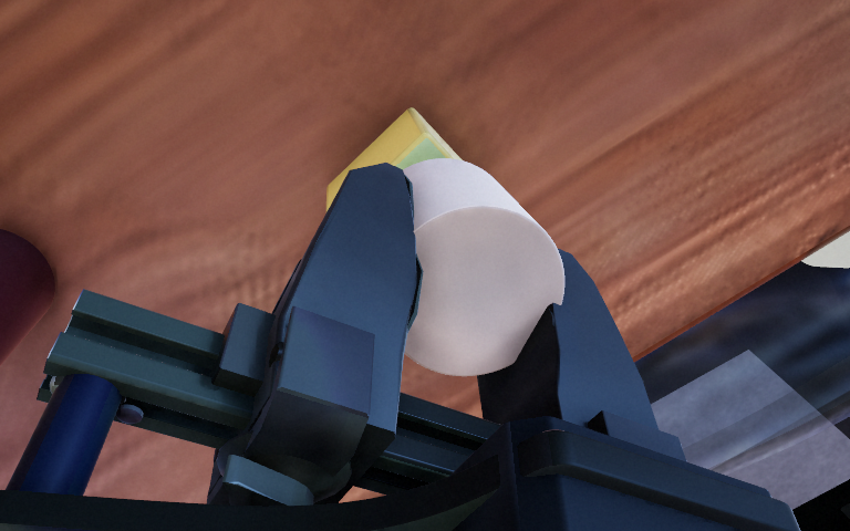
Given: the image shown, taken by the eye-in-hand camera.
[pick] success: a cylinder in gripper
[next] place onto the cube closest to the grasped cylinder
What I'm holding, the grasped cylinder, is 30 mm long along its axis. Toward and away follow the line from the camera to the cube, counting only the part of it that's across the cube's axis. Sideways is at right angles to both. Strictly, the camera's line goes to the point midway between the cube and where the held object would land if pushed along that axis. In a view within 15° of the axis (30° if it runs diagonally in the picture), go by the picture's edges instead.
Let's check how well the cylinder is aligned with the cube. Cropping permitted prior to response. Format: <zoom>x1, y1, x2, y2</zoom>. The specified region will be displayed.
<zoom>170, 30, 590, 450</zoom>
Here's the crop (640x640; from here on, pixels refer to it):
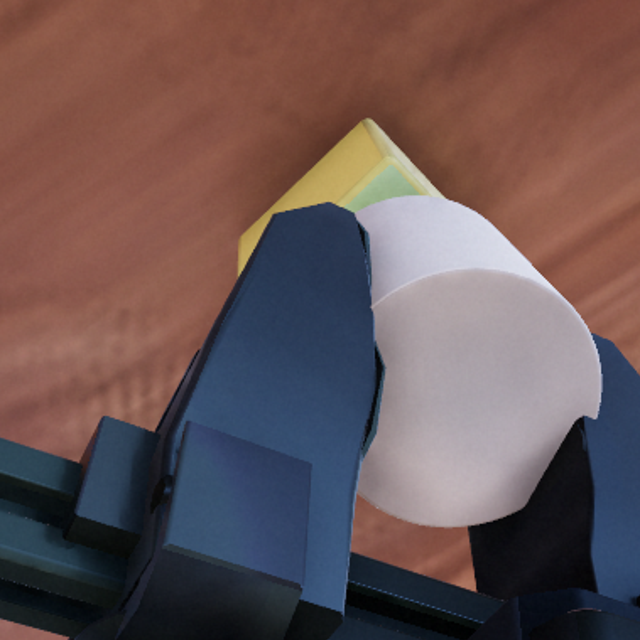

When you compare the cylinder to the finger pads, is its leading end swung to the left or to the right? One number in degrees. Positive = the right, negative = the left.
+1

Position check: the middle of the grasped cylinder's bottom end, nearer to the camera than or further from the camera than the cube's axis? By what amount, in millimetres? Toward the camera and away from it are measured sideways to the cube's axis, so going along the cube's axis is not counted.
Nearer, 2.4 mm

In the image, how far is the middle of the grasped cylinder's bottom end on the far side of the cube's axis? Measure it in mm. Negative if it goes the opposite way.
-2.4

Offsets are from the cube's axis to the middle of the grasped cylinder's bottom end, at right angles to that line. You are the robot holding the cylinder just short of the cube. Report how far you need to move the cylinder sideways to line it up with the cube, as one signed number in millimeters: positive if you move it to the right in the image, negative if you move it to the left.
-2.9 mm

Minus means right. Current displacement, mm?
-2.9 mm

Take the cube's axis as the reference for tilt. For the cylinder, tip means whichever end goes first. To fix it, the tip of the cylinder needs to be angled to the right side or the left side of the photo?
It needs to be angled to the right side.
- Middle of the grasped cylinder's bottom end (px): x=410, y=306
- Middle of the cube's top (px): x=386, y=303
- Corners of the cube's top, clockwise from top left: x=231, y=301, x=391, y=150, x=535, y=305, x=381, y=440
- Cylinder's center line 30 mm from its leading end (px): x=465, y=404
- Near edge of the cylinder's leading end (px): x=370, y=203
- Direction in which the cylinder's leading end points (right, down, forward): [-0.16, -0.37, 0.91]
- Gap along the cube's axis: 10.7 mm
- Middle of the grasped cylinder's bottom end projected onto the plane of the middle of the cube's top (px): x=399, y=280
